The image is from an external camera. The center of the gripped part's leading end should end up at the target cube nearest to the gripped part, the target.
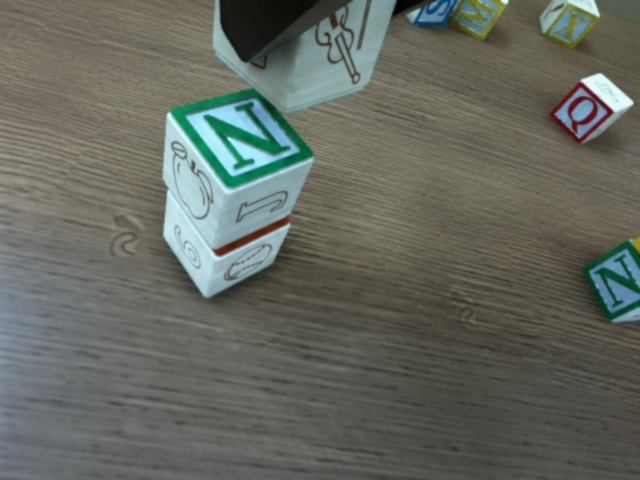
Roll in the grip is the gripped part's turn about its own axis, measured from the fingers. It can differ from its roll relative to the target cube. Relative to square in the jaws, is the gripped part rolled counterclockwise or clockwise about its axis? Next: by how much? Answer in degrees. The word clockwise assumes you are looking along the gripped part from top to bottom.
Clockwise, 1°

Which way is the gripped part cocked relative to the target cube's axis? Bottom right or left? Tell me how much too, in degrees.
Right, 6°

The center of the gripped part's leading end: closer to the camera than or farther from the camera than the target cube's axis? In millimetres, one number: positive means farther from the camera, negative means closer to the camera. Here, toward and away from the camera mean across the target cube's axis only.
+11

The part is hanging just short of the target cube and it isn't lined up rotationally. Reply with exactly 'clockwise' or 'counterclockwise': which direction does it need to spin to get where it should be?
clockwise

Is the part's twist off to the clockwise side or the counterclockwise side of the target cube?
counterclockwise

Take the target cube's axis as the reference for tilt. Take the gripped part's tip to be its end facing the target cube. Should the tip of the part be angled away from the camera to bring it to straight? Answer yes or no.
yes

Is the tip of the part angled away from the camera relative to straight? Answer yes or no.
no

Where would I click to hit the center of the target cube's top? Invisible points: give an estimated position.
(244, 132)

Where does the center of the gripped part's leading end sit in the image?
(291, 71)

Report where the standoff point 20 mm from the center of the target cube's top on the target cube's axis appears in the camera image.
(260, 72)

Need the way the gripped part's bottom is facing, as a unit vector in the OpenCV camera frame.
[-0.23, 0.65, 0.73]

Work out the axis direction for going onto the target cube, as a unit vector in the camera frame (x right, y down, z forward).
[-0.31, 0.53, 0.79]

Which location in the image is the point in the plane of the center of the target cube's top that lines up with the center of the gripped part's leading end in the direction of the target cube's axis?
(277, 114)

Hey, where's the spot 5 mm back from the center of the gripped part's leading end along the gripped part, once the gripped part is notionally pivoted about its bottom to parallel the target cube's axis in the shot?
(296, 55)

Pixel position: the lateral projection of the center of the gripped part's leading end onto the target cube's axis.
(255, 88)
